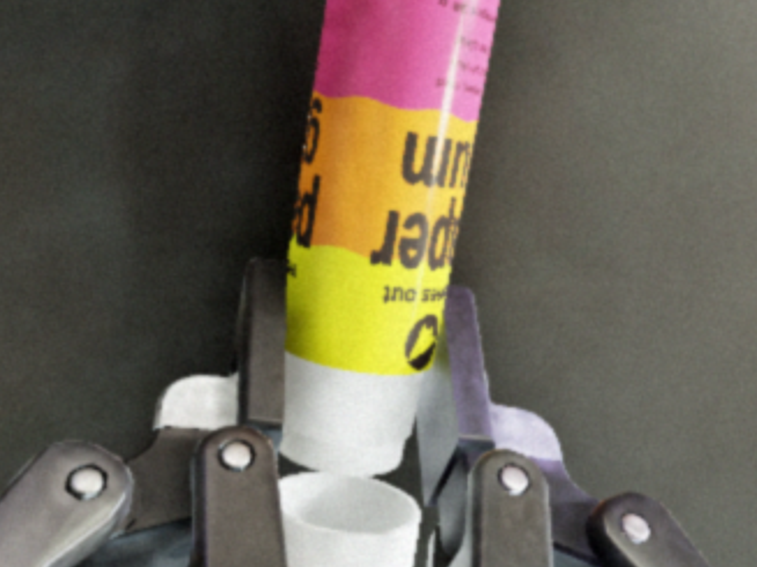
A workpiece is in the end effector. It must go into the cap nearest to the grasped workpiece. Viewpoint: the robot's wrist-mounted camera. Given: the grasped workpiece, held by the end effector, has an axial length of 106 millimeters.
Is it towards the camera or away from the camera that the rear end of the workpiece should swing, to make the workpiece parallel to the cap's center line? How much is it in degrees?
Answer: 3° away

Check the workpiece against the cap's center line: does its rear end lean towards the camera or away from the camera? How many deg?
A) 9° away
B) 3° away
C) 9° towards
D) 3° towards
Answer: D

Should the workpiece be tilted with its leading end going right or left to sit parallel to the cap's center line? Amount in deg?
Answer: 1° right

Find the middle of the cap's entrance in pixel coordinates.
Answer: (343, 500)

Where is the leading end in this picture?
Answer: (338, 450)

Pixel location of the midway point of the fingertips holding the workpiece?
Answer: (355, 305)

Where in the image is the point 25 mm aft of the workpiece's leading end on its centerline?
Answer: (358, 326)

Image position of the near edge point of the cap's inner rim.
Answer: (340, 531)

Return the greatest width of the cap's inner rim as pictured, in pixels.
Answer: 143

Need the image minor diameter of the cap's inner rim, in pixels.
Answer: 56

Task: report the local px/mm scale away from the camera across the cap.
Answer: 2.0

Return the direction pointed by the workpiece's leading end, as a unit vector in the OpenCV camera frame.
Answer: [-0.17, 0.97, 0.16]

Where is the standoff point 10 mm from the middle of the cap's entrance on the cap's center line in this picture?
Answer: (350, 451)

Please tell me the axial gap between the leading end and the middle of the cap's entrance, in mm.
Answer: 10

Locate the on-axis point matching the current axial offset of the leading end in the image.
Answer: (350, 452)

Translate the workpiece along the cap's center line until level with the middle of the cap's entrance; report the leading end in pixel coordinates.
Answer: (331, 499)

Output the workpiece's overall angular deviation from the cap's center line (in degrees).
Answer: 4

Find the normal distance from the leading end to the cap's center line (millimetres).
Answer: 3
